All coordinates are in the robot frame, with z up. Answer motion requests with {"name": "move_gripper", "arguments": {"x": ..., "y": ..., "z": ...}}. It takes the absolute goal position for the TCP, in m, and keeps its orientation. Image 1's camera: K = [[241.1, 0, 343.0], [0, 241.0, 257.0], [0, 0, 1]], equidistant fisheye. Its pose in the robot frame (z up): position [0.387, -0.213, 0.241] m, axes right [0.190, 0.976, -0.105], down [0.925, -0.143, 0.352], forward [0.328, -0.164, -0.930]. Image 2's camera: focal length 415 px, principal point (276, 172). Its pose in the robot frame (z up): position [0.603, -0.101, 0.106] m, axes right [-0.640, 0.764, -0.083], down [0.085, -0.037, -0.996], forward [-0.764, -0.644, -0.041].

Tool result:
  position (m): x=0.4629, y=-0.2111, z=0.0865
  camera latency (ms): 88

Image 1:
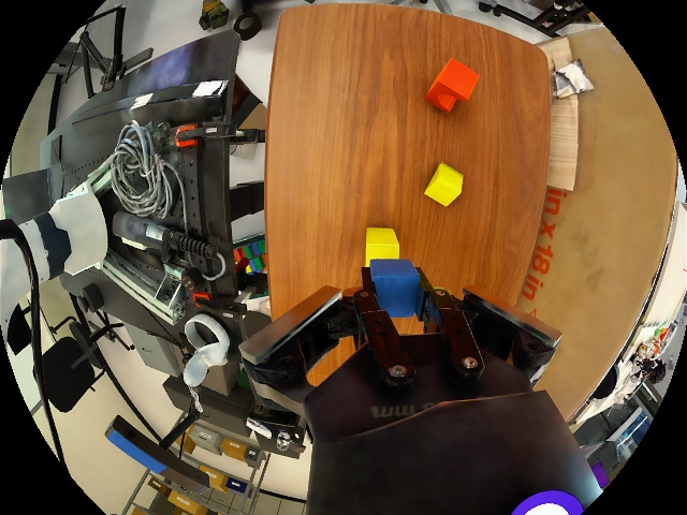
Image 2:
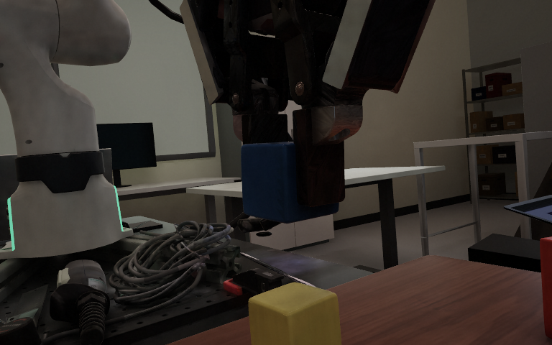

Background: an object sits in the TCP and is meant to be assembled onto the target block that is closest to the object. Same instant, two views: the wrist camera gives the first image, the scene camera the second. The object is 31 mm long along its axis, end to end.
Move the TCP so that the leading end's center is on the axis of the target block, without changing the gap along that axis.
{"name": "move_gripper", "arguments": {"x": 0.4630, "y": -0.2141, "z": 0.0865}}
